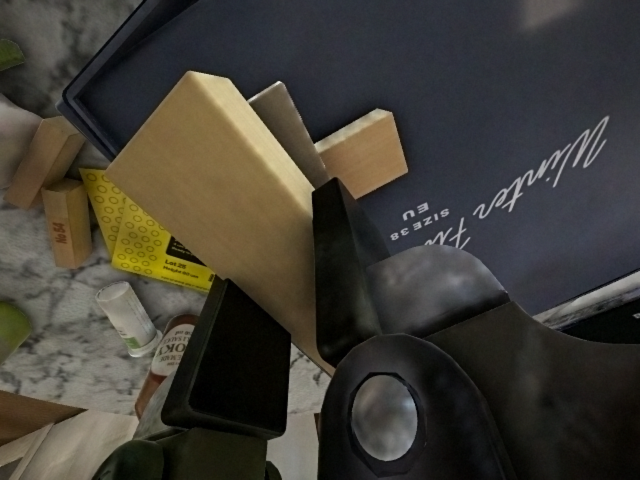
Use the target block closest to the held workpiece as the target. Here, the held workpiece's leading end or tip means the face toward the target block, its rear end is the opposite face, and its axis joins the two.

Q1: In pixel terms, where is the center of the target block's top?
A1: [325, 219]
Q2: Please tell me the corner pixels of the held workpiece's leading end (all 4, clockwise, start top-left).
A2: [228, 76], [412, 314], [343, 343], [154, 157]
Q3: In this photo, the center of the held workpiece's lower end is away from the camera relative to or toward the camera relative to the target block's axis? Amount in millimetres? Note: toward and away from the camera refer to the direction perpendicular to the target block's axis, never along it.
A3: 2.4 mm toward
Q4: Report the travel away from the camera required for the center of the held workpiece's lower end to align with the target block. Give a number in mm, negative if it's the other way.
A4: 2.4
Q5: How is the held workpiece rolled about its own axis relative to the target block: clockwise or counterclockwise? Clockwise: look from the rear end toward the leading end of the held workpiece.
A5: Counterclockwise
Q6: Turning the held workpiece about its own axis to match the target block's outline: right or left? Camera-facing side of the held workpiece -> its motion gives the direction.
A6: Right
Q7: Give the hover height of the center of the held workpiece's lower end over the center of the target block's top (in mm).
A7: 14.4
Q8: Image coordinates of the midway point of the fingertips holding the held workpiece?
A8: [298, 244]
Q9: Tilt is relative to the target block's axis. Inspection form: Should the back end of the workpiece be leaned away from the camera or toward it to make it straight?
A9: The back end should be leaned 6.7° away from the camera.
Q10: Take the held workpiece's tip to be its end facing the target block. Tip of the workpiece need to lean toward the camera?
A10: Yes
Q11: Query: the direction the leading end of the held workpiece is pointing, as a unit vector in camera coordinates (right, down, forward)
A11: [0.07, -0.49, 0.87]
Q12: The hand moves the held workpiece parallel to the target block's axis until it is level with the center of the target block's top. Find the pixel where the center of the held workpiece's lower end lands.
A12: [296, 220]
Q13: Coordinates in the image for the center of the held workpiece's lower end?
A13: [301, 247]
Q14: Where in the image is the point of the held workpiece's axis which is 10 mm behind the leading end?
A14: [296, 269]
